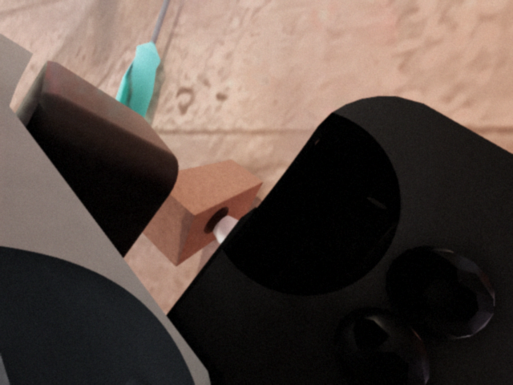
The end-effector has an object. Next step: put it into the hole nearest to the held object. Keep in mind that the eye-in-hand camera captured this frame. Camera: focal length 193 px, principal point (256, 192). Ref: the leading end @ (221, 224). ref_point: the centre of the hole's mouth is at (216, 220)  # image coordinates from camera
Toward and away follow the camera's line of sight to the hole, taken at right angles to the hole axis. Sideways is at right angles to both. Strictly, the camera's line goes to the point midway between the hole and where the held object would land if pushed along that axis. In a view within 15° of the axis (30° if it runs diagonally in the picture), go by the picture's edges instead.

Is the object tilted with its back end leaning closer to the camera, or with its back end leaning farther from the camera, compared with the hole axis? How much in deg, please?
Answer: 0 degrees
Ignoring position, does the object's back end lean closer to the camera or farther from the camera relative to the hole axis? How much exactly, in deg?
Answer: 0 degrees
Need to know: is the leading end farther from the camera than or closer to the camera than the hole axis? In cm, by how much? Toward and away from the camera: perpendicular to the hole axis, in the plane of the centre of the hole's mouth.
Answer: 0.02 cm closer
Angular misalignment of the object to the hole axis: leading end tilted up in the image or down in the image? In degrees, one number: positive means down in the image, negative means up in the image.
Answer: -2
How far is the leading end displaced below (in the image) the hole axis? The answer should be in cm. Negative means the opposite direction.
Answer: 0.00
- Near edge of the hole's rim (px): (212, 216)
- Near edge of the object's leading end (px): (218, 221)
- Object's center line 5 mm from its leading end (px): (227, 229)
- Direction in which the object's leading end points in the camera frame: [-0.75, -0.60, 0.28]
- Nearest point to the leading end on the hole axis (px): (221, 224)
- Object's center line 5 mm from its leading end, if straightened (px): (227, 229)
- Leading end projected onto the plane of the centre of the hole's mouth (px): (216, 220)
